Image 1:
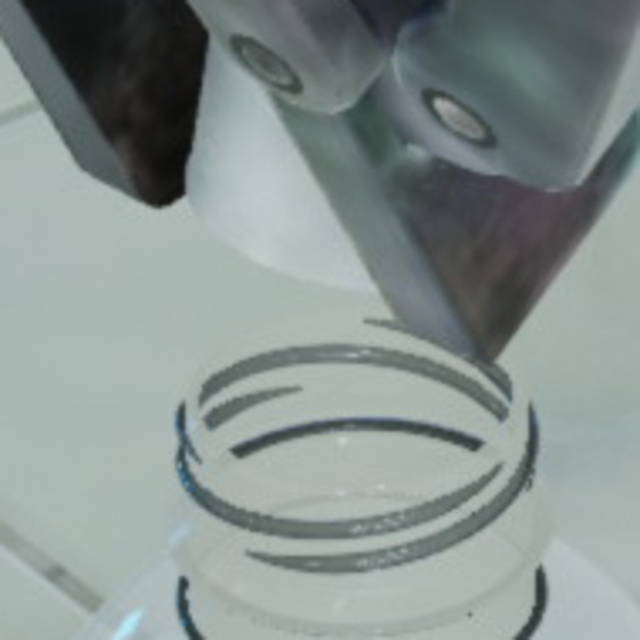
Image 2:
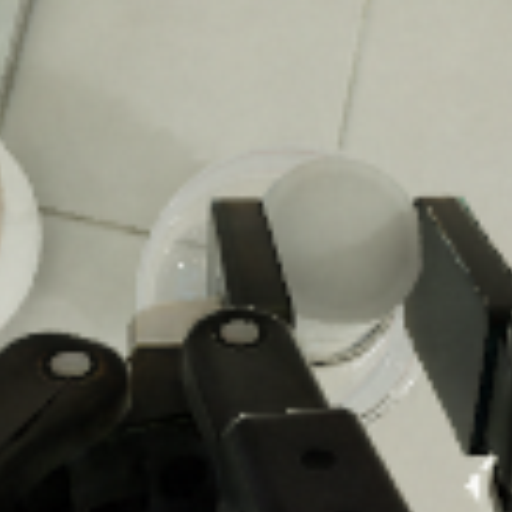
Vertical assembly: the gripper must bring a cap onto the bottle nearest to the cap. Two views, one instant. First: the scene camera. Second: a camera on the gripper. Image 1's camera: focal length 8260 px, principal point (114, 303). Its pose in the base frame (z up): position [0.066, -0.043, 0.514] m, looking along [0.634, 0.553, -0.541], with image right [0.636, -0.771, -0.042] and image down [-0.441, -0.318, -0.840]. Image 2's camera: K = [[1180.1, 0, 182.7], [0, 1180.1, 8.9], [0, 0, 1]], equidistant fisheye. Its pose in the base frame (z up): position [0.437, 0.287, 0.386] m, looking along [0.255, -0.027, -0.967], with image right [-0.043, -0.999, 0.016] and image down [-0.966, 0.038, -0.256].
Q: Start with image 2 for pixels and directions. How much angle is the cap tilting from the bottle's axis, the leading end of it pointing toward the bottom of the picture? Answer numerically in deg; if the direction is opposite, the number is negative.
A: 9
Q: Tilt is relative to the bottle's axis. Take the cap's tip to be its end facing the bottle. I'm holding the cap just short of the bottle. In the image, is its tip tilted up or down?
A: Down
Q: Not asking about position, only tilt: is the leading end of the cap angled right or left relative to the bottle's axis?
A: Left
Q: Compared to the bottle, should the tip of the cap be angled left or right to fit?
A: Right.
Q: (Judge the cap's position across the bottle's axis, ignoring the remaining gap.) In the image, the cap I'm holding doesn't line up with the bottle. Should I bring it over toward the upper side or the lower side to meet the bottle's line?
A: lower
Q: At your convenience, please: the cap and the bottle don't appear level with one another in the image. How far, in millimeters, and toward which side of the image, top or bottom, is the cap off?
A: Toward the top, 4.1 mm
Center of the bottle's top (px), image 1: (355, 393)
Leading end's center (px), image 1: (369, 206)
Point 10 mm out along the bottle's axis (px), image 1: (351, 273)
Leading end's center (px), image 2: (323, 258)
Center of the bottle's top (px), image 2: (324, 287)
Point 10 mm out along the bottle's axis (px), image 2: (333, 286)
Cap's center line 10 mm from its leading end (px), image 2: (336, 243)
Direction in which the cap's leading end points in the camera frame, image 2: [-0.08, 0.41, 0.91]
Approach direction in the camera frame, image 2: [-0.02, 0.26, 0.97]
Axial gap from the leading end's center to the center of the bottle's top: 12.7 mm
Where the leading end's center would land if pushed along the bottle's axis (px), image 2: (312, 262)
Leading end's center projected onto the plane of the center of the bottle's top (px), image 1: (373, 359)
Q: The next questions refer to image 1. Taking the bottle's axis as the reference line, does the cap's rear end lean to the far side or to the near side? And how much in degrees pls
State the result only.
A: 5 degrees to the far side
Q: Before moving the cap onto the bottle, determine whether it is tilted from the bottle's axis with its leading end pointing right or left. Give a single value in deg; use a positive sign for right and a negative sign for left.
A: -9
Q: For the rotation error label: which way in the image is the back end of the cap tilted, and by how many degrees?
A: Right, 9°
